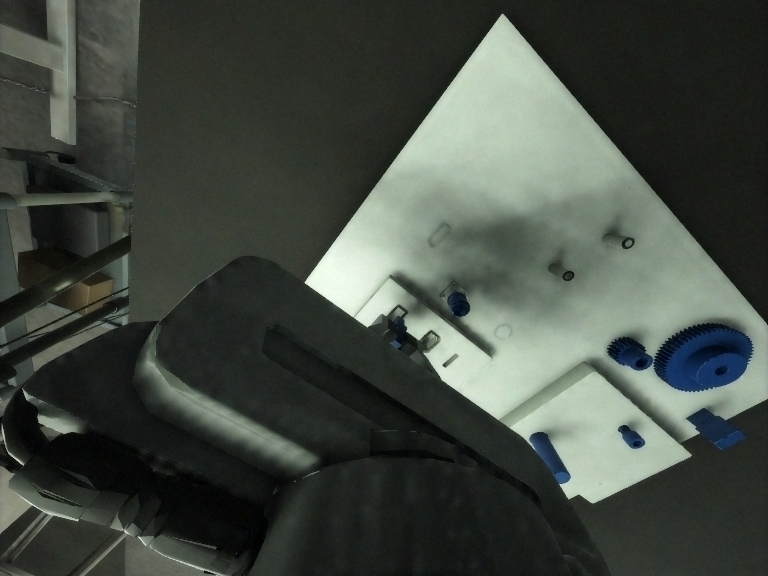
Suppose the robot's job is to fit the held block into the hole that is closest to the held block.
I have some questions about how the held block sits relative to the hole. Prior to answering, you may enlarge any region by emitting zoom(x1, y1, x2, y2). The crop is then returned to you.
zoom(340, 270, 440, 370)
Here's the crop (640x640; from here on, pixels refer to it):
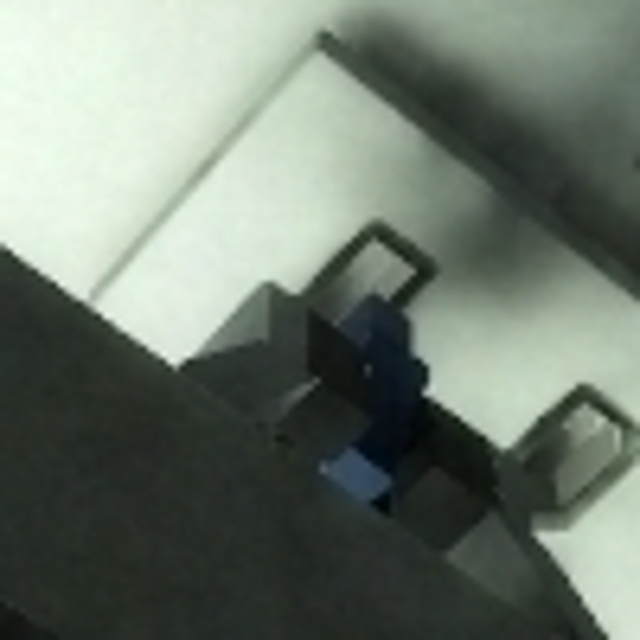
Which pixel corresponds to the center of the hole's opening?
[348, 305]
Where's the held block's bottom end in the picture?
[344, 351]
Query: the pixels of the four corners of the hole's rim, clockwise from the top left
[374, 237], [418, 271], [323, 370], [279, 337]
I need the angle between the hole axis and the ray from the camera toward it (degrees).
28°
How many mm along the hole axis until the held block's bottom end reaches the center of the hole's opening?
8.2 mm
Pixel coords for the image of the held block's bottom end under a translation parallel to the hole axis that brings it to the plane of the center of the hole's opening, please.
[346, 319]
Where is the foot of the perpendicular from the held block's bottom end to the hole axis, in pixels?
[347, 336]
